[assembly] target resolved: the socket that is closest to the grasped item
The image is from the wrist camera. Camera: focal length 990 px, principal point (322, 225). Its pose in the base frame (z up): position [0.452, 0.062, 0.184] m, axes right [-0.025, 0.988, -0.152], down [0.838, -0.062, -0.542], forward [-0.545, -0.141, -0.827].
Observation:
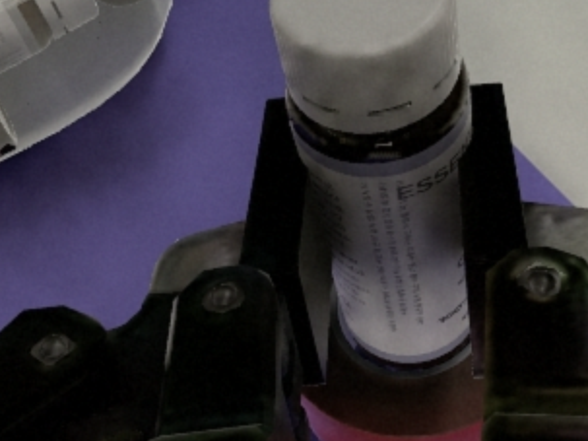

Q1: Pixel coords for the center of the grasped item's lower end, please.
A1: (412, 312)
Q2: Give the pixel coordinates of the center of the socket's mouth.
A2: (411, 301)
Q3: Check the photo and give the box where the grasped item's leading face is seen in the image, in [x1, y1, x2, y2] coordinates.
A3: [346, 256, 478, 372]
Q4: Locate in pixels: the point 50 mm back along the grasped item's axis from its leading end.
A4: (383, 134)
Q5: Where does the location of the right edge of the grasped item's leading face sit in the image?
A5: (477, 301)
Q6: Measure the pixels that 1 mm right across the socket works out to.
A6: 5.6
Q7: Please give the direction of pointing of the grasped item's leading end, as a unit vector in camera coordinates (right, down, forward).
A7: [0.15, 0.55, 0.82]
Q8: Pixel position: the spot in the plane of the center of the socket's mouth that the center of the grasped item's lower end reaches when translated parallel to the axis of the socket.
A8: (412, 316)
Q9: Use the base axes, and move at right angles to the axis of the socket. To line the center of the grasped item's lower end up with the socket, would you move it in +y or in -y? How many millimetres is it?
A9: -y, 0.2 mm
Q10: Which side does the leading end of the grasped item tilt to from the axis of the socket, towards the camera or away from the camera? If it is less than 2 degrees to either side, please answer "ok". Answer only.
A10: ok
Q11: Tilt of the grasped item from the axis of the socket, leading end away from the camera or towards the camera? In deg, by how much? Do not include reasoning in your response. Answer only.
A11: towards, 1 degree
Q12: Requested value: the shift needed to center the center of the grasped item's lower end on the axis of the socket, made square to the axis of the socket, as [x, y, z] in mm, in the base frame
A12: [-2.9, -0.2, 0.0]
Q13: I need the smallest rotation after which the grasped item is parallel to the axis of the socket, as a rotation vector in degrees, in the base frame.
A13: [0, 1, 0]
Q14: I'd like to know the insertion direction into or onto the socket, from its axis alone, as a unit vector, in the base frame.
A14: [0.00, 0.00, -1.00]
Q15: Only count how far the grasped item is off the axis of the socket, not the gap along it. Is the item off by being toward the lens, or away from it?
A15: Toward the lens, 2.9 mm.
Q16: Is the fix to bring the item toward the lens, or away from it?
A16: Away from the lens, 2.9 mm.
